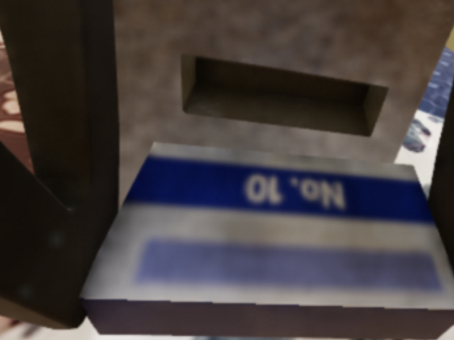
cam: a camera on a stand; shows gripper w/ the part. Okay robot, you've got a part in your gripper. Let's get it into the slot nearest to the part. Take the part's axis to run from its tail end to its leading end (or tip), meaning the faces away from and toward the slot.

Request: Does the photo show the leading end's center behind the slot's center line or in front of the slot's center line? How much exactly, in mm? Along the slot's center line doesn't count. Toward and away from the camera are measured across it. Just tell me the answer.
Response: 4 mm in front
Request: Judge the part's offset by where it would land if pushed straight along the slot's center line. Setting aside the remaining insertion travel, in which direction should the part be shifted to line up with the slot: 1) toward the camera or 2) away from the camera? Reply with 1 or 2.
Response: 2
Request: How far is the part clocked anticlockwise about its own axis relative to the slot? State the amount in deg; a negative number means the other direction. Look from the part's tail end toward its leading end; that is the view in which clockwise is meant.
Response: 1.5
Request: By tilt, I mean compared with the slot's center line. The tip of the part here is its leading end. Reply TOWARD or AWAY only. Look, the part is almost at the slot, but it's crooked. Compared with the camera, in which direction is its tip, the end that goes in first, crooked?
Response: TOWARD
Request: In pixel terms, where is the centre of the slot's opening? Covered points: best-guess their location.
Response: [285, 99]
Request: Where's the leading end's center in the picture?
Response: [287, 174]
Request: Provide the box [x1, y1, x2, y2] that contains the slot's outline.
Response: [180, 53, 390, 137]
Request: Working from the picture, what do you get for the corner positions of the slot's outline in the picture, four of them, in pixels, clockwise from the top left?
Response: [180, 53], [390, 85], [371, 137], [182, 113]
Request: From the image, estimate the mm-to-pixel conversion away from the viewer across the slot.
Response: 3.1
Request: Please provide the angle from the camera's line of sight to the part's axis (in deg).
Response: 49.7
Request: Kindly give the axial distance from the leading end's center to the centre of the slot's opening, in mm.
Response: 33
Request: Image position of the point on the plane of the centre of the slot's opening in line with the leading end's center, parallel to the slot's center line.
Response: [289, 88]
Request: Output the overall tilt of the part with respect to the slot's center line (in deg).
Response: 5.4
